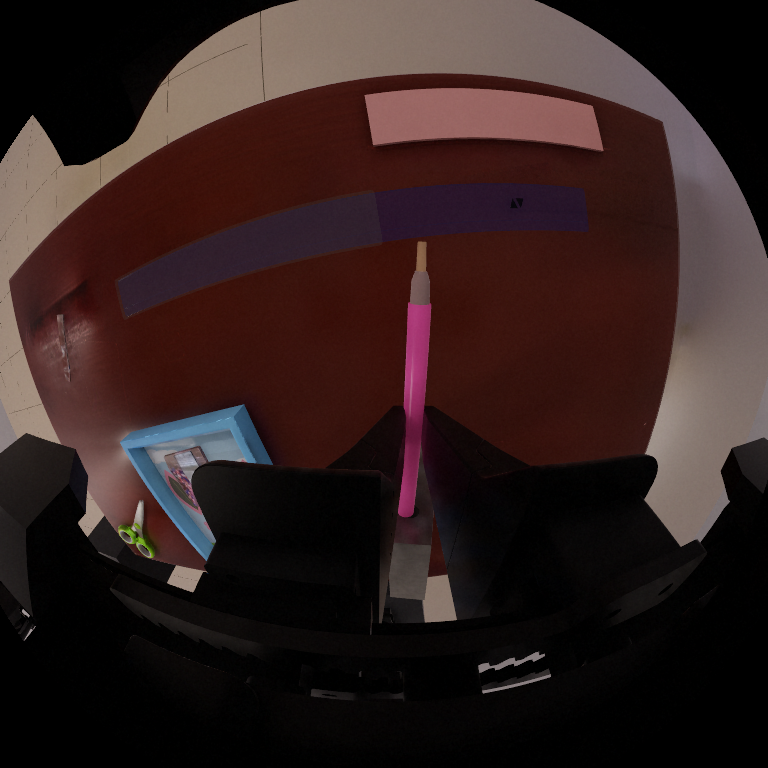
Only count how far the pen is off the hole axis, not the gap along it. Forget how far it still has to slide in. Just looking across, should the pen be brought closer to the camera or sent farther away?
farther away
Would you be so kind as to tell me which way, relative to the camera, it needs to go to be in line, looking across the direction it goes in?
Away from the camera
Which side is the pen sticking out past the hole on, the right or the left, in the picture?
left
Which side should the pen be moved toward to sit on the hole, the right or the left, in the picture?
right
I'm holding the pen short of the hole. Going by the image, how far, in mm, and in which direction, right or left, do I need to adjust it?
2 mm, right
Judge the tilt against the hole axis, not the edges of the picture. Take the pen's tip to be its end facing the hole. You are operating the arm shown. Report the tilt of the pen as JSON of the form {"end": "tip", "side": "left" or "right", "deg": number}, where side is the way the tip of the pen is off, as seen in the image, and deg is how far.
{"end": "tip", "side": "left", "deg": 3}
